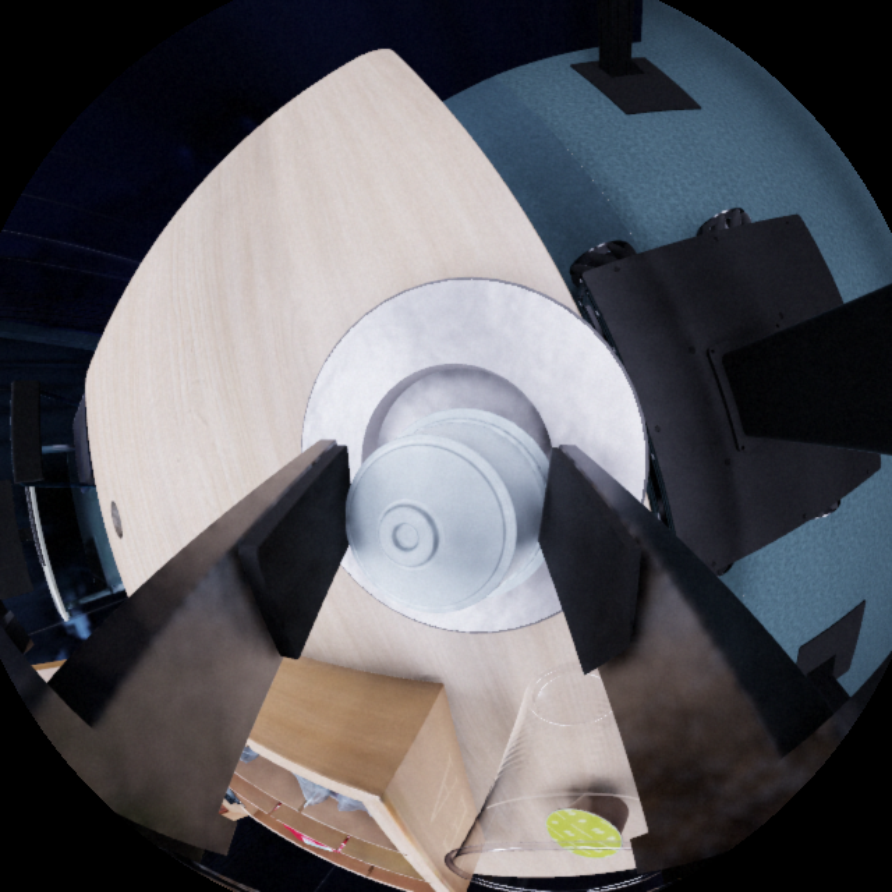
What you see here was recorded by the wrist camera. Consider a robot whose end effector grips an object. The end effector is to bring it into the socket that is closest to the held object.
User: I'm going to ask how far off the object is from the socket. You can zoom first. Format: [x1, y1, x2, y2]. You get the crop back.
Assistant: [350, 310, 740, 700]
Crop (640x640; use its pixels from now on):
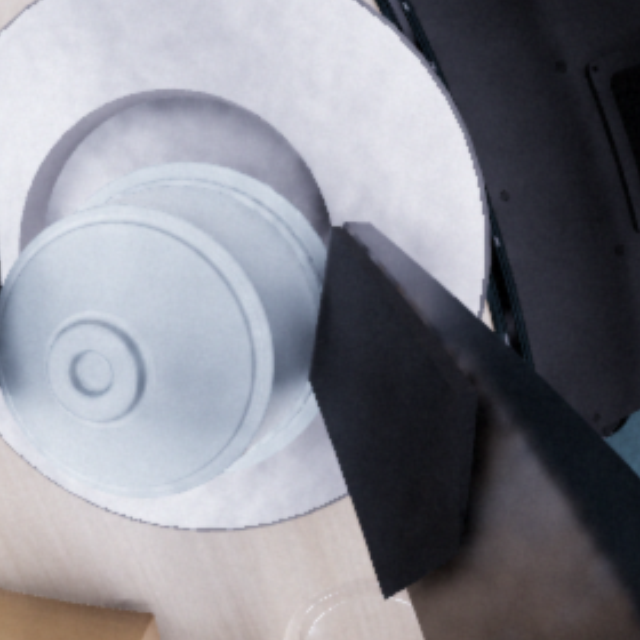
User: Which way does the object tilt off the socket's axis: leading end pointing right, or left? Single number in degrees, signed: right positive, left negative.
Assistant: +1
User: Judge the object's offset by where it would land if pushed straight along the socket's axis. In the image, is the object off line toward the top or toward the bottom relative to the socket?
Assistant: Toward the bottom
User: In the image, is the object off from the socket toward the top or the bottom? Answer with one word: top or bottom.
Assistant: bottom
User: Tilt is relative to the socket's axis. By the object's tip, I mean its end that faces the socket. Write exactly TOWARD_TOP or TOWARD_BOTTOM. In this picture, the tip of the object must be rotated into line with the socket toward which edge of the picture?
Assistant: TOWARD_TOP
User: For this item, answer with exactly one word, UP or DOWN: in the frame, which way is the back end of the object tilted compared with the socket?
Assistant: UP
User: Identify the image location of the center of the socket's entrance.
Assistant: (163, 257)
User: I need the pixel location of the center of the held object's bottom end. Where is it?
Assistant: (182, 323)
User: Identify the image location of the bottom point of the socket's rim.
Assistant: (162, 413)
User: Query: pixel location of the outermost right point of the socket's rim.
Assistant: (334, 264)
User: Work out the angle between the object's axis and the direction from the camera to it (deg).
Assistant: 19
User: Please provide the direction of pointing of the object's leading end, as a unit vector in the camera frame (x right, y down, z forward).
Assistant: [0.32, 0.01, 0.95]
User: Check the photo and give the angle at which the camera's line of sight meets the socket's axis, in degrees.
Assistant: 19
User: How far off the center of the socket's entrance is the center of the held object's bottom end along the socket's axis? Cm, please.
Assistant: 0.48 cm
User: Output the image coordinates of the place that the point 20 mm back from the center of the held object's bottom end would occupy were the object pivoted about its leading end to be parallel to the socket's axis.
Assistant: (142, 359)
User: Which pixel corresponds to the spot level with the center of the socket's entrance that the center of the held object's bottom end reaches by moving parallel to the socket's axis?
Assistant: (189, 317)
